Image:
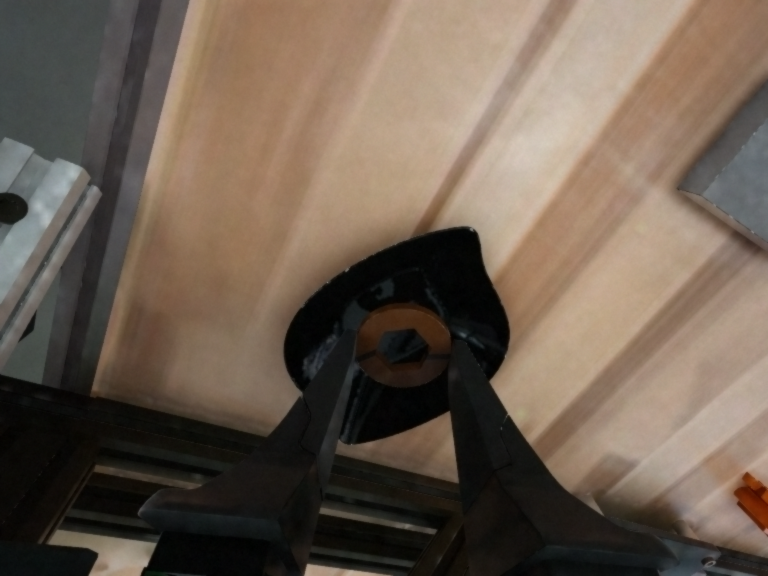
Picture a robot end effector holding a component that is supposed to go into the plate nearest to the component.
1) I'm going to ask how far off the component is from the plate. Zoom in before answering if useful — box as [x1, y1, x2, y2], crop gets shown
[180, 60, 600, 480]
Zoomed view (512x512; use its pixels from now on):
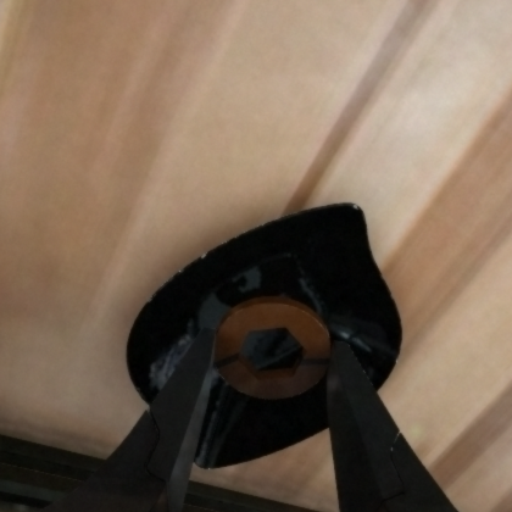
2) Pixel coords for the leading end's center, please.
[271, 345]
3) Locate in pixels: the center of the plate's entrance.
[268, 356]
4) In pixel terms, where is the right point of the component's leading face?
[329, 336]
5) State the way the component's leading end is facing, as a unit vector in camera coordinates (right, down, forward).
[0.05, -0.47, 0.88]
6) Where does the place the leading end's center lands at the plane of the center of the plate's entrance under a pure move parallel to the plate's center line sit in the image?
[269, 339]
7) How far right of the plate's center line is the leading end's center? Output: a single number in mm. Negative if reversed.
2
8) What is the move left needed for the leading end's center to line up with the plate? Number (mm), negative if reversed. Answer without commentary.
2
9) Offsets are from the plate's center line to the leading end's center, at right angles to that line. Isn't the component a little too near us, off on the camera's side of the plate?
Yes
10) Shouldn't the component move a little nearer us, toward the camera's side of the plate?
No
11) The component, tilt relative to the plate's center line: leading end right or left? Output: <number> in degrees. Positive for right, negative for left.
9
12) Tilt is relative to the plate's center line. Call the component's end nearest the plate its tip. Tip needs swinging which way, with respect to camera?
Toward the camera.
